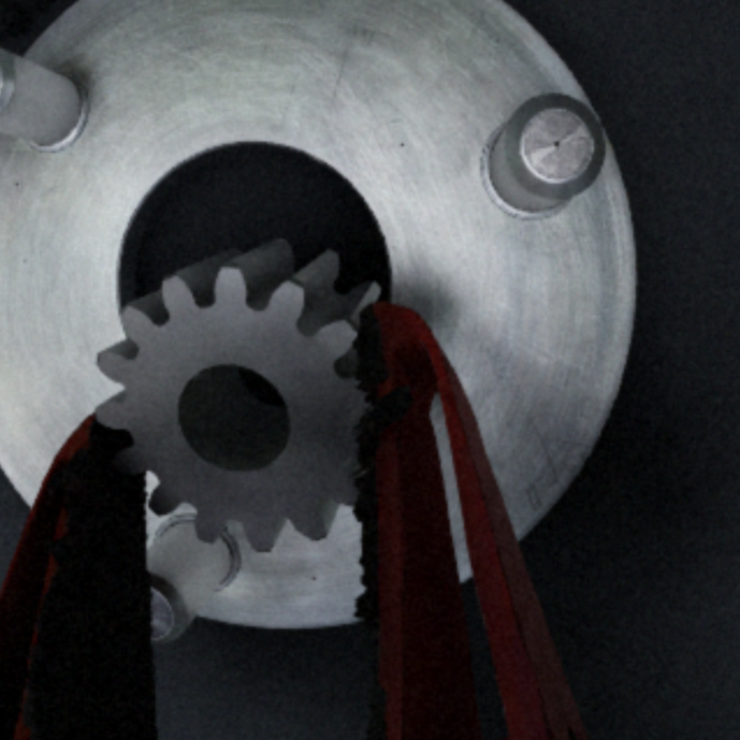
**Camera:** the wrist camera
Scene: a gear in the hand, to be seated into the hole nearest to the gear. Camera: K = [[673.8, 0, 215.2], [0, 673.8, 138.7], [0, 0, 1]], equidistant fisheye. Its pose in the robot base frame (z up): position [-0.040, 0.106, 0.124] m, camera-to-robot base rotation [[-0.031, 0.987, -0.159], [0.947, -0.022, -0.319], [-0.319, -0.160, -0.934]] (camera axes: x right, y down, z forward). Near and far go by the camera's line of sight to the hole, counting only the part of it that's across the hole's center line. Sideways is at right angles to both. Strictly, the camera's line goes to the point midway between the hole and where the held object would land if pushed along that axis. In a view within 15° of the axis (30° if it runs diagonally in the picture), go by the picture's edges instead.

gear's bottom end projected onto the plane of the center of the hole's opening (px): (289, 358)
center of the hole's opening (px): (246, 284)
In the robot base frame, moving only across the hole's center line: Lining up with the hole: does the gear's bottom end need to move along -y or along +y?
-y
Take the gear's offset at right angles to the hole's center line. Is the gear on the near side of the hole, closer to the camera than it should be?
Yes
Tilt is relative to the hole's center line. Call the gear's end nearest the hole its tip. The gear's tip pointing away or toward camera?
toward
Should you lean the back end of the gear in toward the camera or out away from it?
toward
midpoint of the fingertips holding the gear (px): (256, 386)
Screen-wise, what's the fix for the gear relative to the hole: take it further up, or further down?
Take it further up on the screen.
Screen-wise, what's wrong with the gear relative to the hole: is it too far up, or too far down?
It's too far down on the screen.
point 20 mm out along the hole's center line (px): (208, 290)
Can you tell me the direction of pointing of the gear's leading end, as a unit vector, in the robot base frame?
[-0.14, 0.03, -0.99]
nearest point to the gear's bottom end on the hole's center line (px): (235, 286)
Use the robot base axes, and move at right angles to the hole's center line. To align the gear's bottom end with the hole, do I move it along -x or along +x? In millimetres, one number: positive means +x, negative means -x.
-12.8
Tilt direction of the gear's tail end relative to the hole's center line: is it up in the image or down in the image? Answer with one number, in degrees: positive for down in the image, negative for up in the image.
7
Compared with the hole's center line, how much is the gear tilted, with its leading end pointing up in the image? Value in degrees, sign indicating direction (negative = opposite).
7
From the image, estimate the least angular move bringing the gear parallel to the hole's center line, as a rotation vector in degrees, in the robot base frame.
[-2, -8, 0]
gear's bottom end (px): (281, 364)
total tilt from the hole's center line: 8°
